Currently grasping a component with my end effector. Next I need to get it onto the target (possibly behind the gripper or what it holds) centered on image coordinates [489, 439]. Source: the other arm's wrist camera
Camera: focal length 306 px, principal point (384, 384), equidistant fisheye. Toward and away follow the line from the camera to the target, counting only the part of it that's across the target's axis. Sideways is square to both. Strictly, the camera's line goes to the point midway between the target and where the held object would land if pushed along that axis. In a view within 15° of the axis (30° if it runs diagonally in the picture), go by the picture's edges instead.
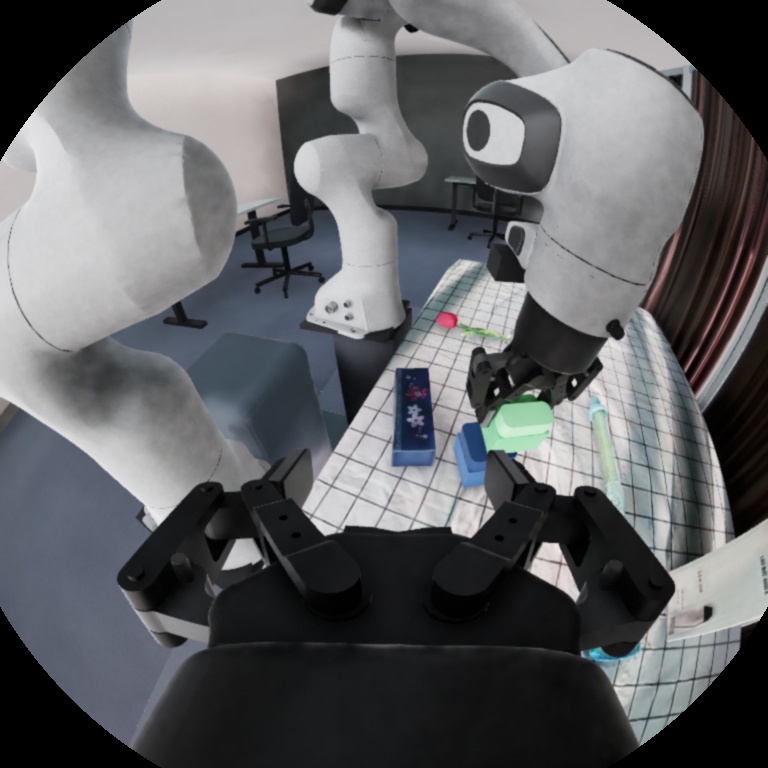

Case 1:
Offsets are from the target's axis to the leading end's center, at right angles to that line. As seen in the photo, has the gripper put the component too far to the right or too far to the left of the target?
It has put it too far to the right.
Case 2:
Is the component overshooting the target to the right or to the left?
right
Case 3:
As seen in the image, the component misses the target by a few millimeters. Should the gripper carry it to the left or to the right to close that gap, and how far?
To the left, 14 mm
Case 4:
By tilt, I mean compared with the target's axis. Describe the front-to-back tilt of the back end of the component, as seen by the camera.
Leaning toward the camera
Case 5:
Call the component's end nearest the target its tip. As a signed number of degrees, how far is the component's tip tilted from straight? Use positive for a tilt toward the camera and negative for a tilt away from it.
-7°
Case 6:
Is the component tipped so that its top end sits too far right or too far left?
right
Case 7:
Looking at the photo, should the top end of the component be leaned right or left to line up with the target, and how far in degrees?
Left, 7°
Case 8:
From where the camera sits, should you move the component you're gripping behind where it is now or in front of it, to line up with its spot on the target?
In front
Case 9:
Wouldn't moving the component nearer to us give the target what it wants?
Yes
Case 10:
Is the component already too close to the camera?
No
